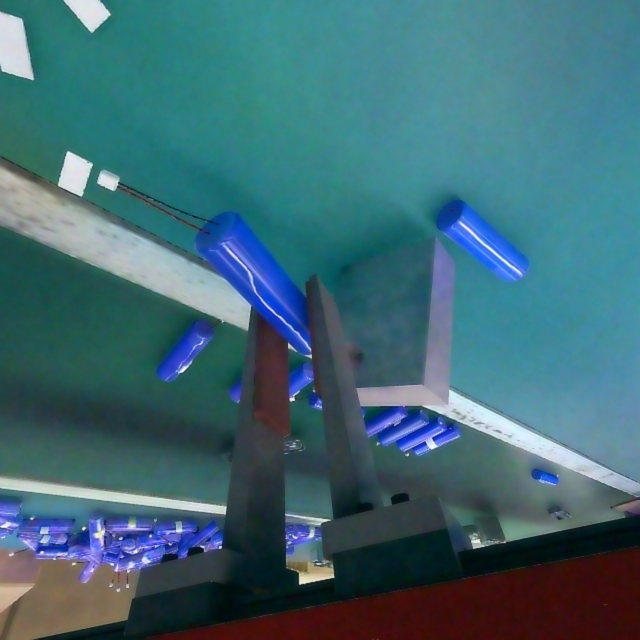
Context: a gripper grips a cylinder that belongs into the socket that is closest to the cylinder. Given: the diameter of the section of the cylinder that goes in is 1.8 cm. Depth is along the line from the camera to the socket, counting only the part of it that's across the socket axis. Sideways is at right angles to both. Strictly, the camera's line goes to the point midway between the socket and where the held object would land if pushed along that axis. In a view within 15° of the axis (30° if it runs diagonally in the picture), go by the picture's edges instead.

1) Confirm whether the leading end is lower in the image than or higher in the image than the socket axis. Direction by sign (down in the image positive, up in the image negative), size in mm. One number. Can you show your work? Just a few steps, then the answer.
Leading end at (313, 338), socket at (345, 359)
Gap along the axis ≈ 26.7 mm
Pushed straight in, it lands at (348, 362)
Its miss has a component of 1.5 px down in the image
Scale that way ≈ 2.03 px/mm
Offset = 1.5 / 2.03 = 0.7 mm
Answer: 0.7
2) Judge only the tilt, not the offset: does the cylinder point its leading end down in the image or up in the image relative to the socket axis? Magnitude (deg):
10 degrees down
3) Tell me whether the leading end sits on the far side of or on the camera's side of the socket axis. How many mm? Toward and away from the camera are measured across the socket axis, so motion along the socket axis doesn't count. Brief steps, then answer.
Leading end at (313, 338), socket at (345, 359)
Gap along the axis ≈ 26.7 mm
Pushed straight in, it lands at (348, 362)
Its miss has a component of 3.6 px towards the camera
Scale that way ≈ 1.44 px/mm
Offset = 3.6 / 1.44 = 2.5 mm
Answer: 2.5 mm to the camera's side
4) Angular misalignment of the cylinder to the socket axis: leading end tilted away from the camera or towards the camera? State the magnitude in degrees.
7 degrees away
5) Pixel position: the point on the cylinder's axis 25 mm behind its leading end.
(283, 305)
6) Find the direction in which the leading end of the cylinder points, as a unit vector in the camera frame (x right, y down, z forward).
[0.46, 0.56, 0.69]
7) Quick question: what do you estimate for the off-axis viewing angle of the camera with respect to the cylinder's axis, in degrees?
45
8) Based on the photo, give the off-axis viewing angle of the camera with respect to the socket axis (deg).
45
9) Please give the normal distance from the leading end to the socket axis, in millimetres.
2.6
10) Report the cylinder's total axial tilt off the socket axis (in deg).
12
